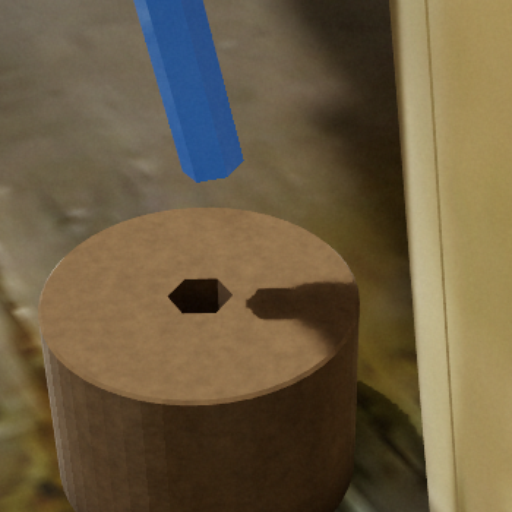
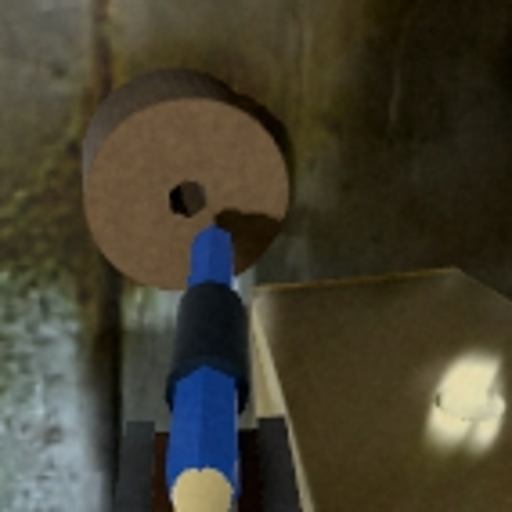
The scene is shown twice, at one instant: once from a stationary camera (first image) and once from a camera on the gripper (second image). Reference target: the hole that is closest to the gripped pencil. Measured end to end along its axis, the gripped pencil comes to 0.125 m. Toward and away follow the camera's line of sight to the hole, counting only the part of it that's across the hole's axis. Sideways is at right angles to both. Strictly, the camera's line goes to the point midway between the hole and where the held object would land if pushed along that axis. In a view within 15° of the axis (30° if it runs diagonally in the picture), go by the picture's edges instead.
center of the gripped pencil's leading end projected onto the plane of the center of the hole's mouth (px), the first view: [218, 299]
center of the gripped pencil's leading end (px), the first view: [213, 166]
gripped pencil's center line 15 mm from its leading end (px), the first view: [189, 77]

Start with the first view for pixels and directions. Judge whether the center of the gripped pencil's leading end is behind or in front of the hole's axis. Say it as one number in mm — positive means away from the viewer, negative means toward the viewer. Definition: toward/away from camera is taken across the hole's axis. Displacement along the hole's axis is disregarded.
-1.1

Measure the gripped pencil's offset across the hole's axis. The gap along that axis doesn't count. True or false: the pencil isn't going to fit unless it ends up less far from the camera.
False
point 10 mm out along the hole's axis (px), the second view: [193, 212]
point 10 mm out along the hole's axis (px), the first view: [197, 245]
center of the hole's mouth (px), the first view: [200, 295]
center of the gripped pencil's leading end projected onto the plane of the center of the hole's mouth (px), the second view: [197, 206]

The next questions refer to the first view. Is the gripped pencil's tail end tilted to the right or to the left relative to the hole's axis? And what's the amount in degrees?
left, 11.2°

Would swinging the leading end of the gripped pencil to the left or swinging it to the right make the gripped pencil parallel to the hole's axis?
left
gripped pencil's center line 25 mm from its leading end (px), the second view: [211, 278]
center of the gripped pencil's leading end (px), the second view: [213, 244]
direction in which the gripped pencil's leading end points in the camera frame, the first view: [0.17, 0.79, 0.59]
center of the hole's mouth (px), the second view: [188, 198]

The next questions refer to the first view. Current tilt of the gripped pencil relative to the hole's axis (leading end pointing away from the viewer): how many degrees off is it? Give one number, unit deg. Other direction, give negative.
-3.2

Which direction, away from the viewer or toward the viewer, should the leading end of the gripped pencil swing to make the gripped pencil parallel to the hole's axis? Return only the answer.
away

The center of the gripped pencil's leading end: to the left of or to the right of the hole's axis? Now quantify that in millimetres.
right, 2.9 mm

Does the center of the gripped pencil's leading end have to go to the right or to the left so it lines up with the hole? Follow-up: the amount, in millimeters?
left, 2.9 mm

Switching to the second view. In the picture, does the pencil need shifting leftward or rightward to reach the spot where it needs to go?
It needs shifting leftward.

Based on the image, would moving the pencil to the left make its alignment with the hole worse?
No

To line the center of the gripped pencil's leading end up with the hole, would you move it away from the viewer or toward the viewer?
toward

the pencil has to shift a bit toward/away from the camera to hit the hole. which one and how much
toward, 2.8 mm
